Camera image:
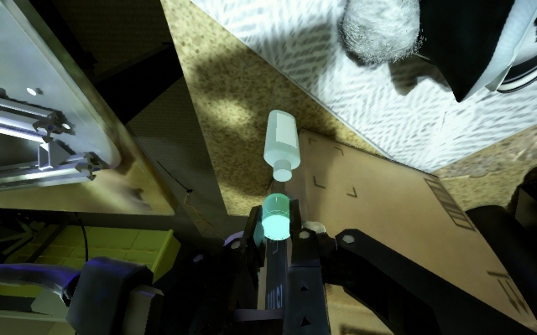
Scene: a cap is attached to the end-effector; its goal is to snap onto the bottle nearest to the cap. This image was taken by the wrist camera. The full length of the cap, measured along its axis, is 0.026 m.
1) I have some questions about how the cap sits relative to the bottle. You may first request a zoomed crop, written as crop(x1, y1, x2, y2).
crop(230, 130, 340, 240)
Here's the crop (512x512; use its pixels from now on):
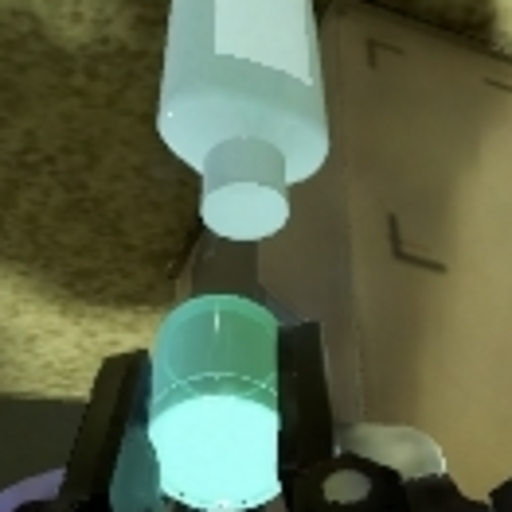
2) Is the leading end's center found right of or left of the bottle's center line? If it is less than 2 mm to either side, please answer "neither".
left
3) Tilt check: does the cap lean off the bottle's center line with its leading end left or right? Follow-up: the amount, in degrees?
left, 1°
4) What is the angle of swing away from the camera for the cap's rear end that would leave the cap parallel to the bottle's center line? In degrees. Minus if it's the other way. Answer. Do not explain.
21
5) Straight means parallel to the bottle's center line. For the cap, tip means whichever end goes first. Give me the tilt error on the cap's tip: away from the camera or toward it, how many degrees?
Away from the camera, 21°
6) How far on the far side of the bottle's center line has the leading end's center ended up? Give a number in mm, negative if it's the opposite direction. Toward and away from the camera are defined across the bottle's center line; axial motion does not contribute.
-1.7
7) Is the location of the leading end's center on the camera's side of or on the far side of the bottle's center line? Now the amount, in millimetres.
camera's side, 1.7 mm
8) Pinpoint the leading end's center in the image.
[221, 347]
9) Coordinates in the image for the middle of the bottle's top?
[244, 212]
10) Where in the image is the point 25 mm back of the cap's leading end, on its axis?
[220, 454]
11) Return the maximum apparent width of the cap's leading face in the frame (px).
131 px
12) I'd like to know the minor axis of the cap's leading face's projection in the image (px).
104 px
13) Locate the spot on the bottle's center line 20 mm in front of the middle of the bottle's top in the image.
[244, 293]
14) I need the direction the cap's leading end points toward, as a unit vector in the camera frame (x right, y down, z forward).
[0.05, -0.43, 0.90]
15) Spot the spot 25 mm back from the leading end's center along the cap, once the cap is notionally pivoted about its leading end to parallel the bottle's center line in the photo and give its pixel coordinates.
[217, 490]
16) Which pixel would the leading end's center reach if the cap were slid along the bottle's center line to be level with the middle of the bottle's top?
[224, 206]
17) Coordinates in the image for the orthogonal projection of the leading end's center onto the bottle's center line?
[244, 353]
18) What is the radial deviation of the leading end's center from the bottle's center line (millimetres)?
4.4 mm
